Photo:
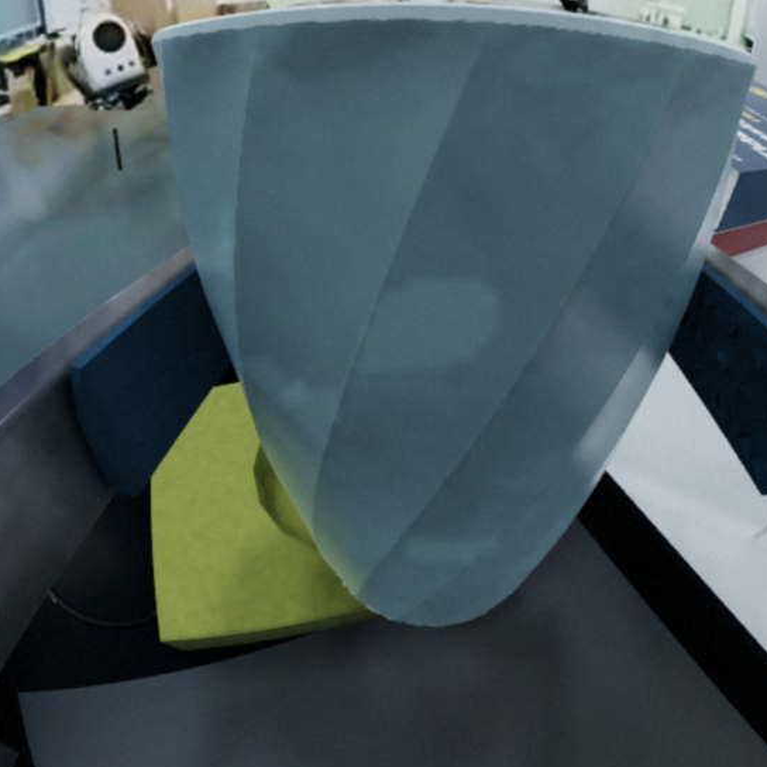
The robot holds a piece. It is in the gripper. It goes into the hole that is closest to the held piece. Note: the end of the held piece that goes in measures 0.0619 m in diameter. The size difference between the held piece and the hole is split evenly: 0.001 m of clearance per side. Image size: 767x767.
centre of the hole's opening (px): [349, 462]
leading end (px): [430, 534]
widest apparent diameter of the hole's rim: 195 px
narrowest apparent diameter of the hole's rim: 166 px
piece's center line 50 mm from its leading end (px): [437, 416]
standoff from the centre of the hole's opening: 5.1 mm
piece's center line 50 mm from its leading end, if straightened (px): [436, 447]
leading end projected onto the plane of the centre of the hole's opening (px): [430, 540]
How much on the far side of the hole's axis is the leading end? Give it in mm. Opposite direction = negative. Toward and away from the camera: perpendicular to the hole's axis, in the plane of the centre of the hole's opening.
-30.1
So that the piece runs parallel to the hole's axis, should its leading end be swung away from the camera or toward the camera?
away
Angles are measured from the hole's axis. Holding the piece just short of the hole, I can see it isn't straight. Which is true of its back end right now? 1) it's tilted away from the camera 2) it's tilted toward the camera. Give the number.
1
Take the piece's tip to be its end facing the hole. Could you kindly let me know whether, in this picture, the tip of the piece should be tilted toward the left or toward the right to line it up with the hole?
The tip should be tilted toward the right.
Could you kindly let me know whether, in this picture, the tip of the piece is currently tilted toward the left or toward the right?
The tip is tilted toward the left.
